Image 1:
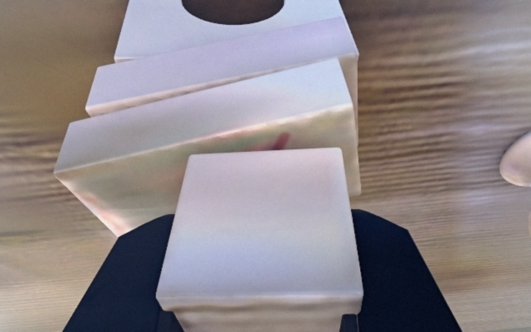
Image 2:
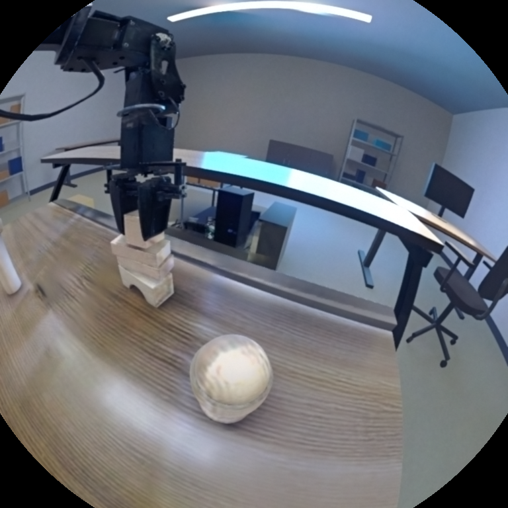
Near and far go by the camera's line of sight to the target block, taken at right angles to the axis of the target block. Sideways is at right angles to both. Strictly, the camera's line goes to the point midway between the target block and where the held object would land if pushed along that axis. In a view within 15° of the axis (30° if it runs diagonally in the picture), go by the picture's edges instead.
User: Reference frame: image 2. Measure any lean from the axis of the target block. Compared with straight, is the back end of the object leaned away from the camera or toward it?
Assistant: Away from the camera
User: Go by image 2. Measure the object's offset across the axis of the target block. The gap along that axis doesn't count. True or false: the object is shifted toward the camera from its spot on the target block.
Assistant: True
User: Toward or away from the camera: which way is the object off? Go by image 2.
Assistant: Toward the camera
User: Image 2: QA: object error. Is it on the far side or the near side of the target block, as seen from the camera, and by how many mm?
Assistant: Near side, 8.3 mm
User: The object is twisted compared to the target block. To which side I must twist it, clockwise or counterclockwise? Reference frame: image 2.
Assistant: Counterclockwise
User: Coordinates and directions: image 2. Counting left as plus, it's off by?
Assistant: -6.4 mm
